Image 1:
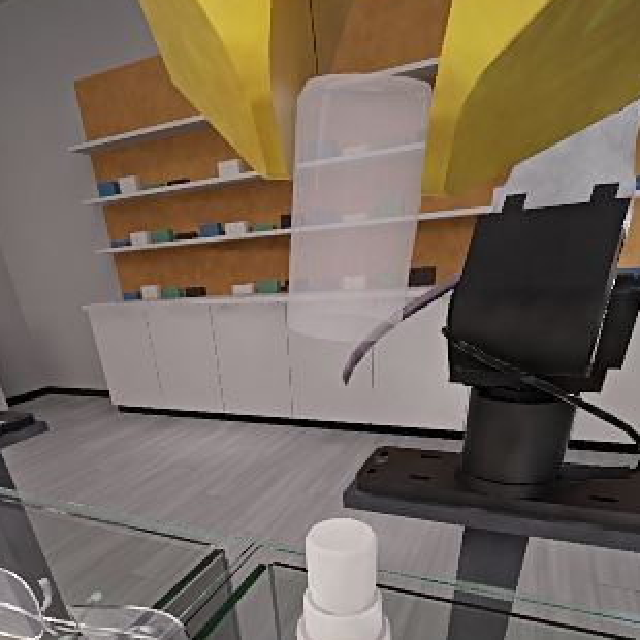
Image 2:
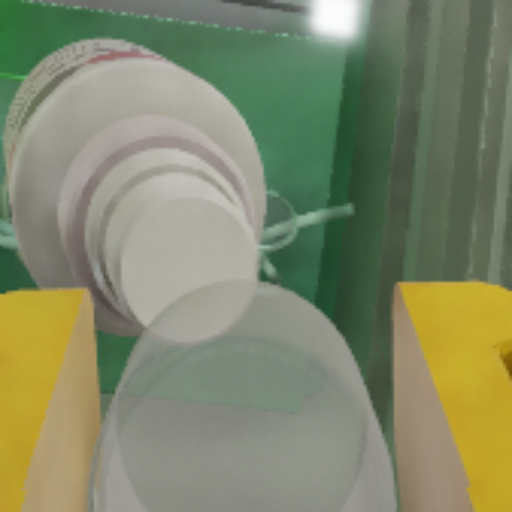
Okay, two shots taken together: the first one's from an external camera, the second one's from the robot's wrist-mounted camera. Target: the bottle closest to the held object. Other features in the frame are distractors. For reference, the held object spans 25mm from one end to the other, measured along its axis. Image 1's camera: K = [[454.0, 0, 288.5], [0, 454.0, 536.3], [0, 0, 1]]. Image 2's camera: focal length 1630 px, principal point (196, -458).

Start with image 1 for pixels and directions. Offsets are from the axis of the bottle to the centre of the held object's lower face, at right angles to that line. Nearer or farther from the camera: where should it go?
nearer

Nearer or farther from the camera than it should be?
farther

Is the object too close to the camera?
No.

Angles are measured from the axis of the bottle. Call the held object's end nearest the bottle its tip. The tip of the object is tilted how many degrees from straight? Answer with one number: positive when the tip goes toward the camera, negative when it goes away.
-5.9°

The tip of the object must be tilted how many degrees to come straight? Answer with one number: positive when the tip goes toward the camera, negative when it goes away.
+5.9°

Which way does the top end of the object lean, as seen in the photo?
Right

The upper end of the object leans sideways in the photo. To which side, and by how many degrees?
Right, 6.8°

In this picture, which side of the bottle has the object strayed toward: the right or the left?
It has strayed toward the right.

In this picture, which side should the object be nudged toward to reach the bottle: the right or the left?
It should be nudged toward the left.
